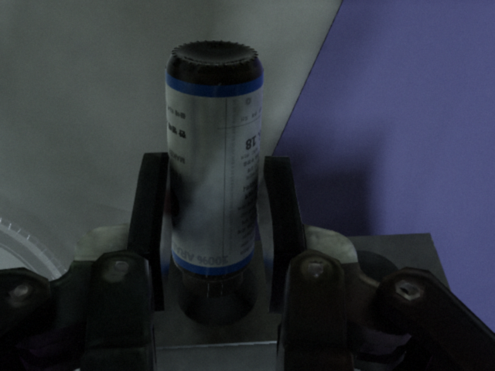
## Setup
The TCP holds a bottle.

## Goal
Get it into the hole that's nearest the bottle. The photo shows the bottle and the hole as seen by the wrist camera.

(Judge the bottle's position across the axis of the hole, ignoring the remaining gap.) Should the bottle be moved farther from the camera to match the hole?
No

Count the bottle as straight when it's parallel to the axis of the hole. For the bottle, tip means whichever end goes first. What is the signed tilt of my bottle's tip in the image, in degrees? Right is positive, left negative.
-4°

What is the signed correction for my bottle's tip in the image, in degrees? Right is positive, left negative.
4°

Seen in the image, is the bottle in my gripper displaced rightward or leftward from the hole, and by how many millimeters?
Leftward, 1 mm

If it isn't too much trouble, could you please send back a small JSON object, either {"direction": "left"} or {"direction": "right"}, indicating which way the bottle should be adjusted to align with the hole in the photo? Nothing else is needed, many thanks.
{"direction": "right"}

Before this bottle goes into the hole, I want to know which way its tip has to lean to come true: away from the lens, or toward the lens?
Away from the lens

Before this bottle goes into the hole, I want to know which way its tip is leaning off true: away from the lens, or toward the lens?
Toward the lens
